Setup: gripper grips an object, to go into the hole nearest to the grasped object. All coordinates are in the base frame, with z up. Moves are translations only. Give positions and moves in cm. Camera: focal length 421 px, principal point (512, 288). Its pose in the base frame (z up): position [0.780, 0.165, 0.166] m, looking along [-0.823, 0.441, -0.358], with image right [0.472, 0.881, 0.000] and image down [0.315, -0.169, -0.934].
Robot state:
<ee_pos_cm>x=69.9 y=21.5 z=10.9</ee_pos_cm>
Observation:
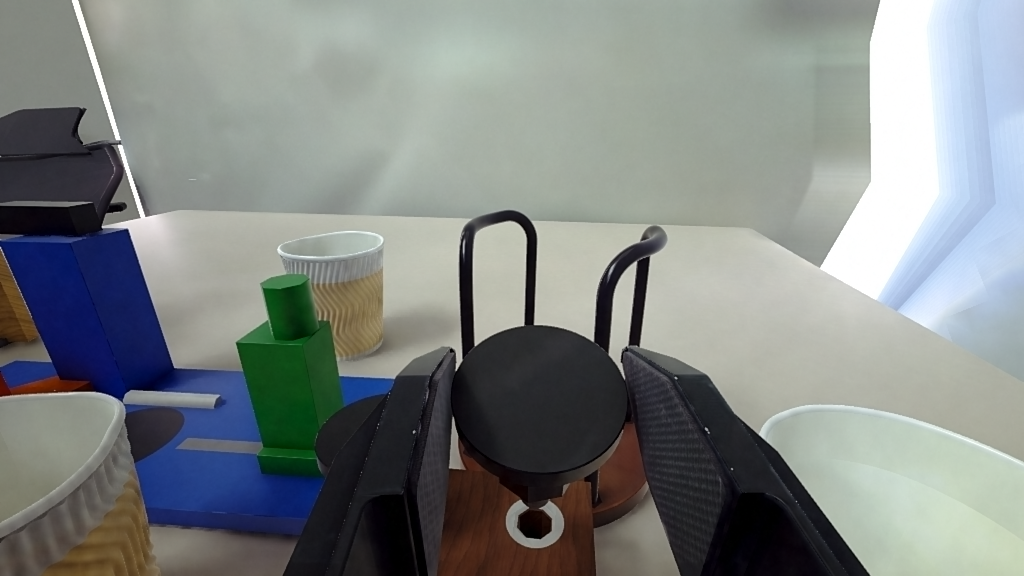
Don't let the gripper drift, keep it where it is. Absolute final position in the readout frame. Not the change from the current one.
x=69.9 y=21.5 z=10.9
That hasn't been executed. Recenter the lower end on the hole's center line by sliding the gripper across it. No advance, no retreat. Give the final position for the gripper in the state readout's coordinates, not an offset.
x=69.4 y=21.8 z=10.9
